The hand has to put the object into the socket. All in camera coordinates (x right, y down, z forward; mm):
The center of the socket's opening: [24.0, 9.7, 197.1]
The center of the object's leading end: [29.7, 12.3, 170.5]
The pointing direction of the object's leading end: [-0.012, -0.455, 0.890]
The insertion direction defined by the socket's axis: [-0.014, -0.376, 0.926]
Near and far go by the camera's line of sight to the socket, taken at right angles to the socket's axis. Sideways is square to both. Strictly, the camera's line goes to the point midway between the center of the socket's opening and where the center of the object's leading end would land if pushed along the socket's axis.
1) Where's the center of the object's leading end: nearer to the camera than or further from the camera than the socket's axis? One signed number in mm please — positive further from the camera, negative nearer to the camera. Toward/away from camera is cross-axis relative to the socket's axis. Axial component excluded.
-5
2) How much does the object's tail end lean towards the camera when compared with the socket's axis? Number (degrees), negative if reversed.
-5
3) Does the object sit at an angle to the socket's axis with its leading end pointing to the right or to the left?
Right
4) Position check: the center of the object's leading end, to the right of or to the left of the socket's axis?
Right
